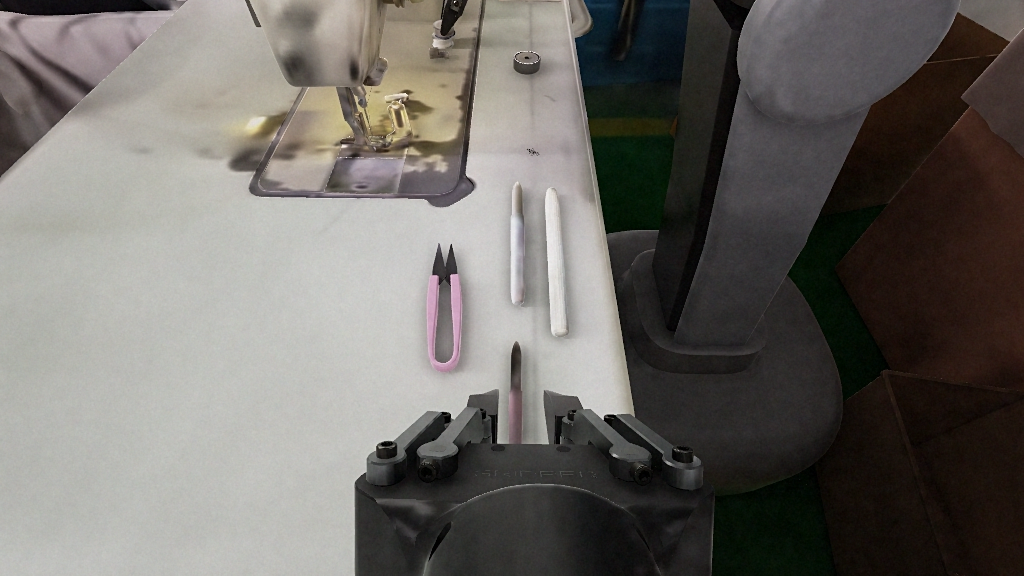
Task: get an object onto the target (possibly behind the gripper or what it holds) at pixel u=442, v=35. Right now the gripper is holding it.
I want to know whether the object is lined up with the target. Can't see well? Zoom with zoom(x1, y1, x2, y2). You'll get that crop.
zoom(400, 0, 500, 100)
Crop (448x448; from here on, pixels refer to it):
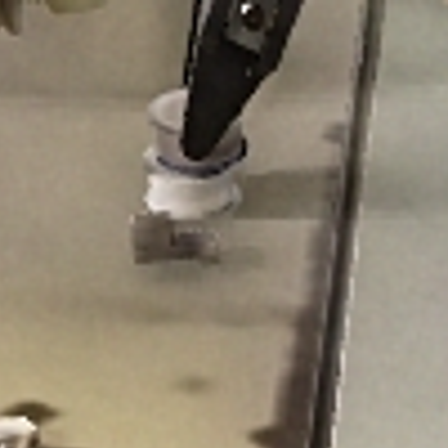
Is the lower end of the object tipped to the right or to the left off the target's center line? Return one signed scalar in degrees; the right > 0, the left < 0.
1.8
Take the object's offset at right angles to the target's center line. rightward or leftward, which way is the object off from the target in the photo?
rightward
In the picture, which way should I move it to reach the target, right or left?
left
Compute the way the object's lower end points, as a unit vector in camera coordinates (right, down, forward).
[0.01, 0.58, 0.82]
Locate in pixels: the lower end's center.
x=201, y=151
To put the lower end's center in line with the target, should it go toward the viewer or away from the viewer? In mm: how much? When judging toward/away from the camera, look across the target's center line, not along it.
Unclear from this view: probably between 6 mm toward and 5 mm away. I'd look again from closer, or from another side.
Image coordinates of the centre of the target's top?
x=189, y=157
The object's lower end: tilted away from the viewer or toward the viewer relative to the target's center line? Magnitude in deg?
away, 1.3°
